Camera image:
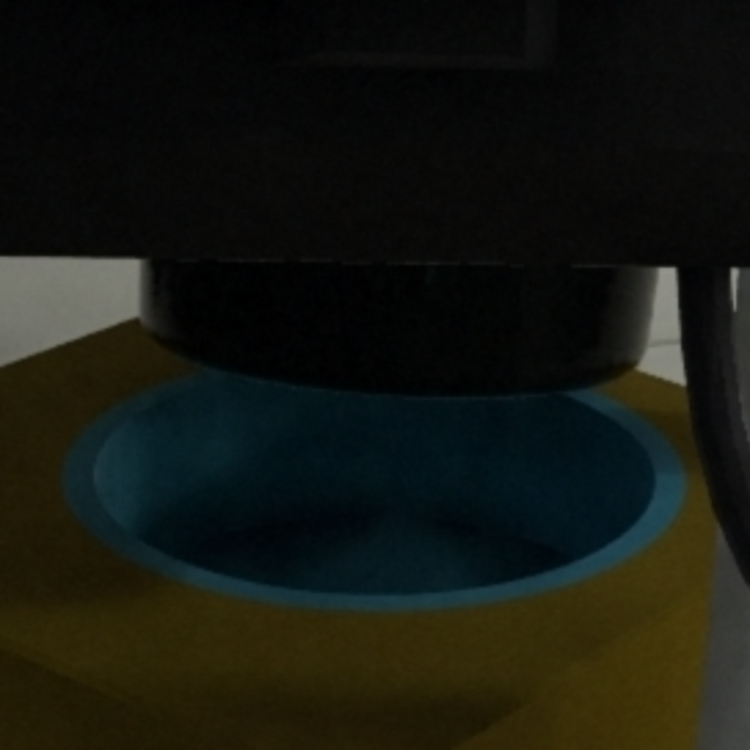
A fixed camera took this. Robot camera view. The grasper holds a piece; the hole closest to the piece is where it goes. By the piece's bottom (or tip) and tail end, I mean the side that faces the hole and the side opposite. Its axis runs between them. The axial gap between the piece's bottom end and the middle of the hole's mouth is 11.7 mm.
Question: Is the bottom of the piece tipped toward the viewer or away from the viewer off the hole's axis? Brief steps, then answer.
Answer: If it were straight, the piece would be seen about 68° from end-on
It's seen about 79° from end-on
Its tail end leans 79 - 68 = 11° away from the viewer, so its bottom points toward the viewer
Answer: toward
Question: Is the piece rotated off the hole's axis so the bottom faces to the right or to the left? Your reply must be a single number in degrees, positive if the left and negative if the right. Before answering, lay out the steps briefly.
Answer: Bottom at (395, 350)
10 mm back along its center line: (400, 280)
If it were straight, that would be at (397, 283)
The difference has a component of 2.9 px to the right
At about 7.27 px/mm, that's 2.9 / 7.27 = 0.4 mm
Its tail end leans asin(0.4 / 10) = 2° that way, so its bottom points to the left
Answer: 2
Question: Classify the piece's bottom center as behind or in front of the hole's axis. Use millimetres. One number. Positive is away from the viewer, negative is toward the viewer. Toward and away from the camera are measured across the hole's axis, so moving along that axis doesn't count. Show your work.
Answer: Bottom at (395, 350), hole at (378, 467)
Gap along the axis ≈ 11.7 mm
Pushed straight in, it lands at (392, 428)
Its miss has a component of 39.8 px away from the viewer
Scale that way ≈ 2.97 px/mm
Offset = 39.8 / 2.97 = 13.4 mm
Answer: 13.4
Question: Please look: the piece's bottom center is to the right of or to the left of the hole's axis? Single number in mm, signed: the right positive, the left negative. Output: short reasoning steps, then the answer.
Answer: Bottom at (395, 350), hole at (378, 467)
Gap along the axis ≈ 11.7 mm
Pushed straight in, it lands at (392, 428)
Its miss has a component of 12.8 px to the right
Scale that way ≈ 7.29 px/mm
Offset = 12.8 / 7.29 = 1.8 mm
Answer: 1.8
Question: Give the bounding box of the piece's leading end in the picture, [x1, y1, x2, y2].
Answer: [144, 304, 637, 404]
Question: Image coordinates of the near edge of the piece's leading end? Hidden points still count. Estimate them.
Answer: (396, 402)
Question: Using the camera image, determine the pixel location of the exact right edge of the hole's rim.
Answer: (655, 471)
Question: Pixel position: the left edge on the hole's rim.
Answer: (94, 463)
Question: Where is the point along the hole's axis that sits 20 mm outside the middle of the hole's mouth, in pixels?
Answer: (383, 331)
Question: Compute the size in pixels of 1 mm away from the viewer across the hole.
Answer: 3.1
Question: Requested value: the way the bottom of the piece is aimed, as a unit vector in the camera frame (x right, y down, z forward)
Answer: [-0.09, 0.99, 0.10]
